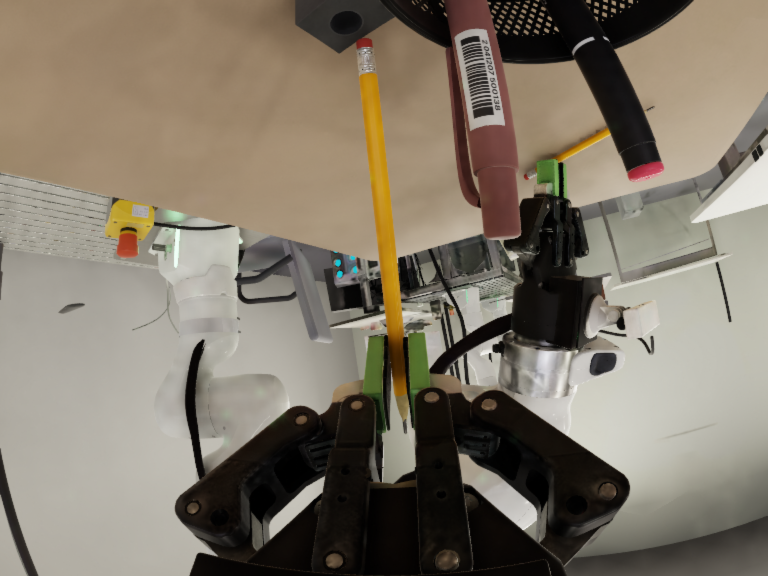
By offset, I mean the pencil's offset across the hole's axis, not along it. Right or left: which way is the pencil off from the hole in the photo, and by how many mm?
Right, 6 mm

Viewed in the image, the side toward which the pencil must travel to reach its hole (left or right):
Left

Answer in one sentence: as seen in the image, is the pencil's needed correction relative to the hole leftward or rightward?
Its needed correction is leftward.

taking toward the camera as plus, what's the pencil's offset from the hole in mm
-9 mm

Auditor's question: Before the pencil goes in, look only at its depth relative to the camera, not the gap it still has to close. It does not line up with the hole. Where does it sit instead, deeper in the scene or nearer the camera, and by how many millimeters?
Deeper in the scene, 9 mm

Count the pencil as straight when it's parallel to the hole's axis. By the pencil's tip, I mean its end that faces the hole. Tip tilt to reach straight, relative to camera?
25.3° away from the camera.

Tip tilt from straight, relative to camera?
25.3° toward the camera.

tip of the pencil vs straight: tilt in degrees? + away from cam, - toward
-25.3°
